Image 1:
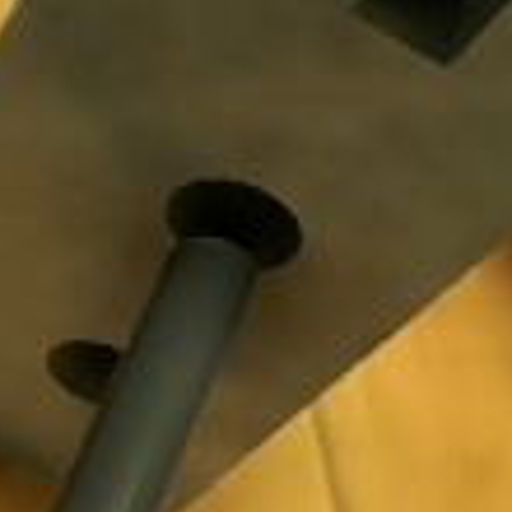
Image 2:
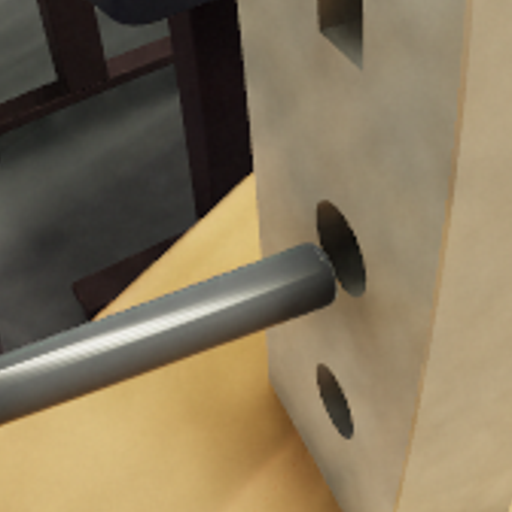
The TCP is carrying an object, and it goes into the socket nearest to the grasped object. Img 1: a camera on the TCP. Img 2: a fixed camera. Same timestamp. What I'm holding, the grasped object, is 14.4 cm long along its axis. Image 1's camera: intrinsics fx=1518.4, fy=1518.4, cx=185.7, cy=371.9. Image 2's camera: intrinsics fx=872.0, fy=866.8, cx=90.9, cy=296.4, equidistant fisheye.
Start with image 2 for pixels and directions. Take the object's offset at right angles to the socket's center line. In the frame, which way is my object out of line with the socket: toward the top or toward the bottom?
bottom
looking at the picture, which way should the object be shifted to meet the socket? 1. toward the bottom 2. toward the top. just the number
2
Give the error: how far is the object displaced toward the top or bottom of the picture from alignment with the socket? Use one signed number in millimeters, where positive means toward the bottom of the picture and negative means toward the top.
+2 mm
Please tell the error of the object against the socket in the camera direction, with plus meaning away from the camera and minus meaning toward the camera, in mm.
+2 mm
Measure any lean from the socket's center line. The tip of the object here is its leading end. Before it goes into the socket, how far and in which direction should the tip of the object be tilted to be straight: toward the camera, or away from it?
5° away from the camera
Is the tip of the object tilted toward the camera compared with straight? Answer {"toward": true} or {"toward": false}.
{"toward": true}
